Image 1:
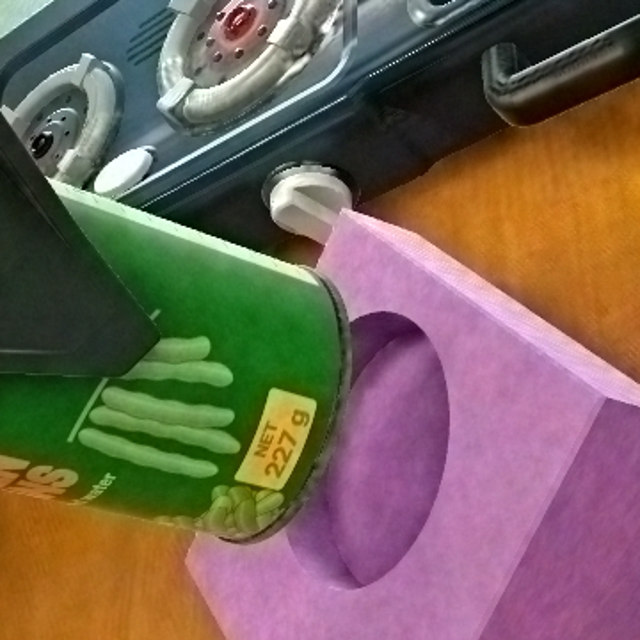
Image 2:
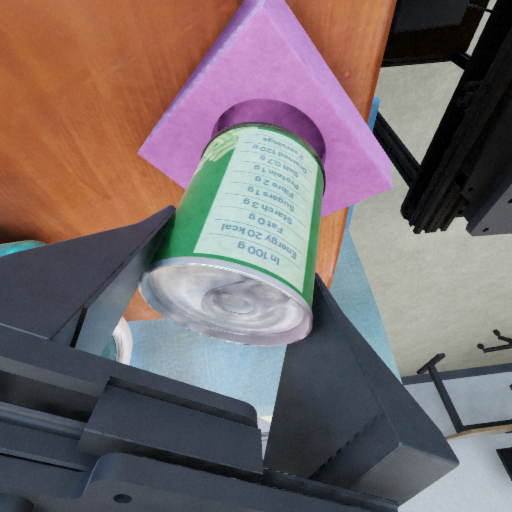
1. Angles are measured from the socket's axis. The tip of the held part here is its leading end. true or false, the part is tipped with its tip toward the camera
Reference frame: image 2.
false
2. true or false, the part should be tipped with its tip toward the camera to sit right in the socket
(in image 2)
true
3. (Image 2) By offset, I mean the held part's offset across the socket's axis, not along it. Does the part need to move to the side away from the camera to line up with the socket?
Yes
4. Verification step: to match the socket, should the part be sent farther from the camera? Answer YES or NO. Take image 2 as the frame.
YES
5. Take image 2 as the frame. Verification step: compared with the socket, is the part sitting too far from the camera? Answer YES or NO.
NO
